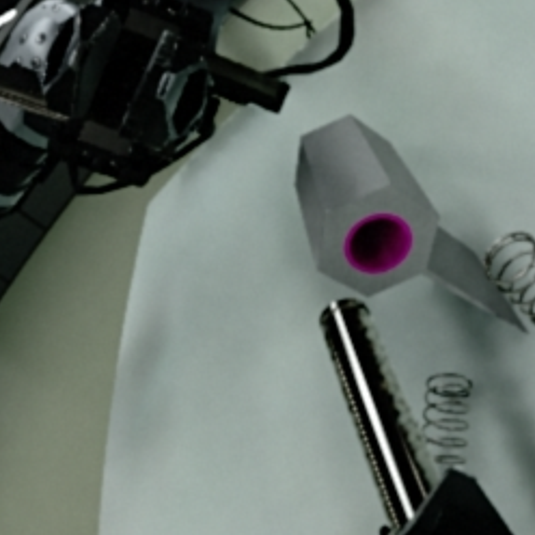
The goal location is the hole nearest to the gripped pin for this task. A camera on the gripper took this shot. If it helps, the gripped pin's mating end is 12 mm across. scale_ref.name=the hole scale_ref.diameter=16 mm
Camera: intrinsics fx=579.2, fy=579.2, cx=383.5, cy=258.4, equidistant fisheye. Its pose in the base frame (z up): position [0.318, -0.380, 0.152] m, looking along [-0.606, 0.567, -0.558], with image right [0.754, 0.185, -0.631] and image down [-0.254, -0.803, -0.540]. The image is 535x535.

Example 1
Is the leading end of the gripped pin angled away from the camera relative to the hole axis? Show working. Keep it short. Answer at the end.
Leading end at (343, 315)
30 mm back along its center line: (383, 420)
If it were straight, that would be at (373, 411)
The difference has a component of 13.2 px away from the camera
At about 3.22 px/mm, that's 13.2 / 3.22 = 4.1 mm
Its rear end leans asin(4.1 / 30) = 8° that way, so its leading end points towards the camera
Answer: no
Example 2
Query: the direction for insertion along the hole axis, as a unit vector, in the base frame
[-0.53, 0.85, 0.00]
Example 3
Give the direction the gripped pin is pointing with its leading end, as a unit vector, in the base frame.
[-0.50, 0.85, 0.14]
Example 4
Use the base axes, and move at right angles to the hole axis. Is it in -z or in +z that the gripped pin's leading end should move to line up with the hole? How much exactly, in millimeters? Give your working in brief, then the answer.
Move right ≈ 14.3 mm, along [0.77, 0.48, -0.43]
Move away from the camera ≈ 2.1 mm, along [-0.36, -0.23, -0.90]
z: 14.3 × -0.43 + 2.1 × -0.9 = -8.0 mm
Answer: -z, 8.0 mm
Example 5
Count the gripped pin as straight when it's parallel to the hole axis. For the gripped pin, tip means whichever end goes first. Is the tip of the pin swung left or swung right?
It's swung left.
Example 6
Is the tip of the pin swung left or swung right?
It's swung left.
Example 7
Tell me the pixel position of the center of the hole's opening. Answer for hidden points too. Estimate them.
(378, 244)
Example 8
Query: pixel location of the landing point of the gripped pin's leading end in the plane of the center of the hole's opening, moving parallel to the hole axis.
(325, 257)
